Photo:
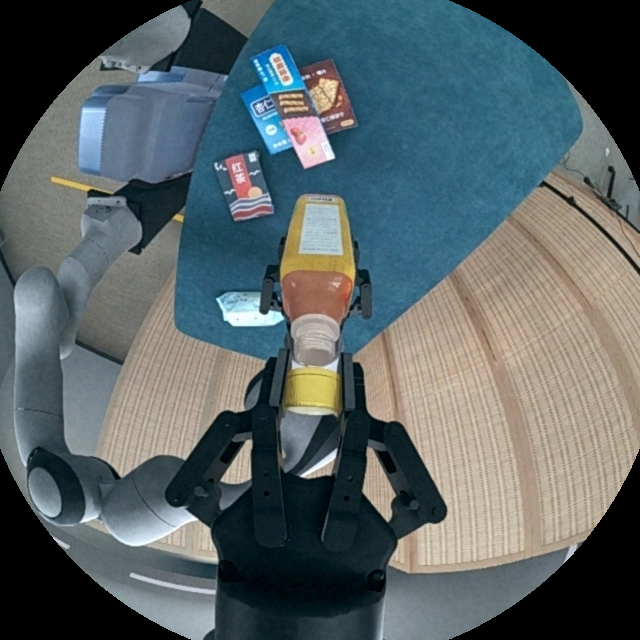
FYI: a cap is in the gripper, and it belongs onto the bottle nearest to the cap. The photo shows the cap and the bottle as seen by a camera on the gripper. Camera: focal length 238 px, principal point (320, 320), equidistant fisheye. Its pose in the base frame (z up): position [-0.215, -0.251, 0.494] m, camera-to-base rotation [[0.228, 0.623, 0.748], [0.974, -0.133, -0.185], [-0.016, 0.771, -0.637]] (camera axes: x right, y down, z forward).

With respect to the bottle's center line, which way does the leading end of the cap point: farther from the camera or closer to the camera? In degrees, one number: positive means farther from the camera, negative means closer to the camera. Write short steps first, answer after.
Leading end at (313, 375)
20 mm back along its center line: (311, 408)
If it were straight, that would be at (312, 407)
The difference has a component of 1.5 px farther from the camera
At about 0.55 px/mm, that's 1.5 / 0.55 = 2.7 mm
Its tail end leans asin(2.7 / 20) = 8° that way, so its leading end points closer to the camera
Answer: -8
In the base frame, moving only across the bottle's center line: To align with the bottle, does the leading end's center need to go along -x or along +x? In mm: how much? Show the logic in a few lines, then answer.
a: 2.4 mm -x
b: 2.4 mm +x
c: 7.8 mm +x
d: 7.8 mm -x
Move right ≈ -0.1 mm, along [0.26, 0.96, 0.00]
Move farther from the camera ≈ 2.5 mm, along [0.96, -0.26, 0.00]
x: -0.1 × 0.26 + 2.5 × 0.96 = 2.4 mm
Answer: b
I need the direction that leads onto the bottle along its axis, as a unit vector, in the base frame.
[0.00, 0.00, -1.00]
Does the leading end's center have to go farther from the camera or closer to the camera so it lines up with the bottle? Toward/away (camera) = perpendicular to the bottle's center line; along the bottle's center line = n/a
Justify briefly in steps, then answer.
Leading end at (313, 375), bottle at (314, 358)
Gap along the axis ≈ 13.7 mm
Pushed straight on, it lands at (314, 355)
Its miss has a component of 2.0 px closer to the camera
Scale that way ≈ 0.81 px/mm
Offset = 2.0 / 0.81 = 2.5 mm
Answer: farther
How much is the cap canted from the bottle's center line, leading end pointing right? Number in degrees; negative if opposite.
2
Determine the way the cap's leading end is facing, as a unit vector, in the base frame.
[-0.12, 0.06, -0.99]
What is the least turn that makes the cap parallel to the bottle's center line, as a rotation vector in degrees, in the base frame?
[-4, -7, 0]
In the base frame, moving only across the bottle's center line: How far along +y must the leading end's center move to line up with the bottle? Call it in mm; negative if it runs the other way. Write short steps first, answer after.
Move right ≈ -0.1 mm, along [0.26, 0.96, 0.00]
Move farther from the camera ≈ 2.5 mm, along [0.96, -0.26, 0.00]
y: -0.1 × 0.96 + 2.5 × -0.26 = -0.7 mm
Answer: -0.7
